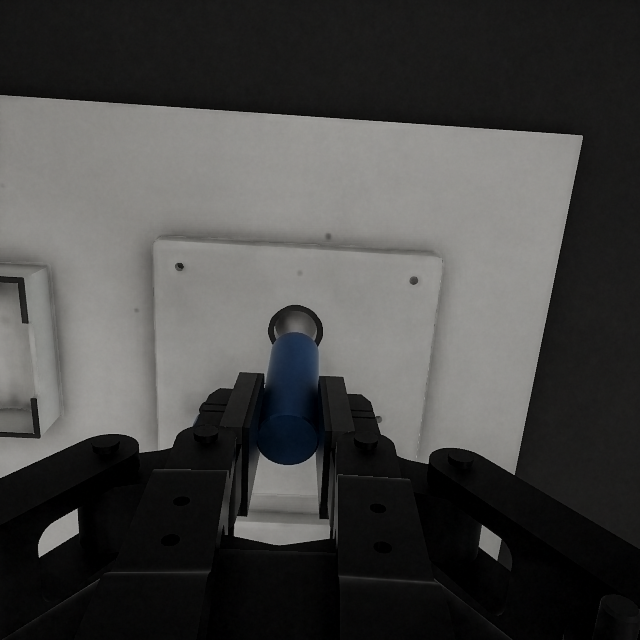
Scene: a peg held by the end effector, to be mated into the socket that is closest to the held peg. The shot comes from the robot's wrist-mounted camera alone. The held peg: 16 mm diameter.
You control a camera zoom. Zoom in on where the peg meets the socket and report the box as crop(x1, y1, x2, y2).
crop(190, 270, 460, 540)
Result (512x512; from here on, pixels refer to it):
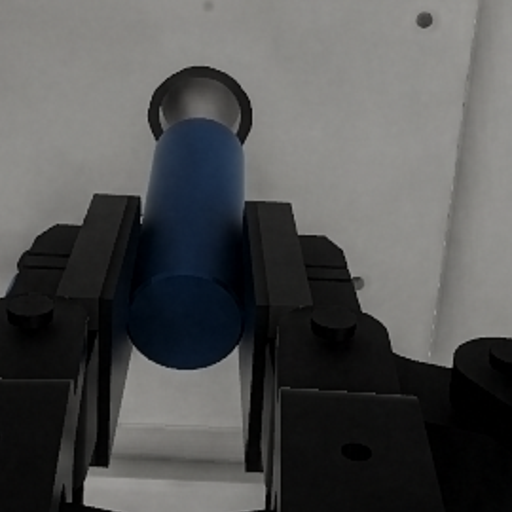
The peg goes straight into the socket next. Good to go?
Not yet. Tilt the peg's rear end 4 degrees towards the camera, pivoting on its leading end. Shift the peg 5 mm away from the camera. Then push it straight in.
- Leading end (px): (199, 158)
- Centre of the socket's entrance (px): (200, 116)
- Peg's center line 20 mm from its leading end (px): (194, 213)
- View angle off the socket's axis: 20 degrees
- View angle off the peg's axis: 26 degrees
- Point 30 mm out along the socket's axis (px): (196, 171)
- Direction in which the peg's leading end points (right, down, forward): [0.00, -0.39, 0.92]
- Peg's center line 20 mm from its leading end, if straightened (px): (196, 205)
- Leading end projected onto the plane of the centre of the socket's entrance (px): (203, 93)
